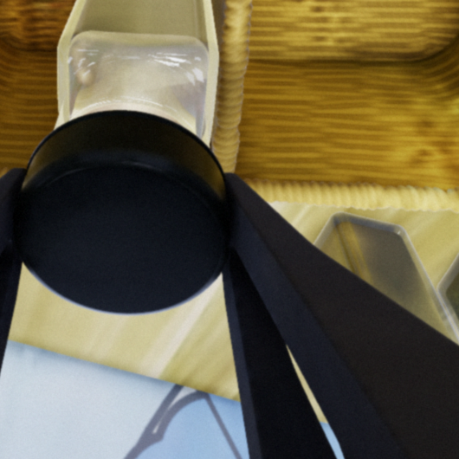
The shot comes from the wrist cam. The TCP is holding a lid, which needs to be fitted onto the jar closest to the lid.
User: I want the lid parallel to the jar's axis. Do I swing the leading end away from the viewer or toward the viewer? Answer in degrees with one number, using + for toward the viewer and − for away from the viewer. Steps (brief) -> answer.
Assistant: Leading end at (125, 193)
10 mm back along its center line: (121, 230)
If it were straight, that would be at (120, 232)
The difference has a component of 2.1 px toward the viewer
At about 3.48 px/mm, that's 2.1 / 3.48 = 0.6 mm
Its rear end leans asin(0.6 / 10) = 3° that way, so its leading end points away from the viewer
Answer: 3
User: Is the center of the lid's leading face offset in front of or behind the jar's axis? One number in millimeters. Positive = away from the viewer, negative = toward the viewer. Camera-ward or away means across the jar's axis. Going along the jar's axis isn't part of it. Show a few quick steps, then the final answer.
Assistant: Leading end at (125, 193), jar at (129, 161)
Gap along the axis ≈ 9.6 mm
Pushed straight on, it lands at (128, 162)
Its miss has a component of 0.8 px away from the viewer
Scale that way ≈ 3.24 px/mm
Offset = 0.8 / 3.24 = 0.2 mm
Answer: 0.2
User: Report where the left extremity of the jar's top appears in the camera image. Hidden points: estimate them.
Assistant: (49, 152)
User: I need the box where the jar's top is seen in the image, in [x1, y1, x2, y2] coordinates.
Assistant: [50, 95, 210, 217]
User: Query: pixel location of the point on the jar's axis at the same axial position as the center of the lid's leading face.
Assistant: (126, 193)
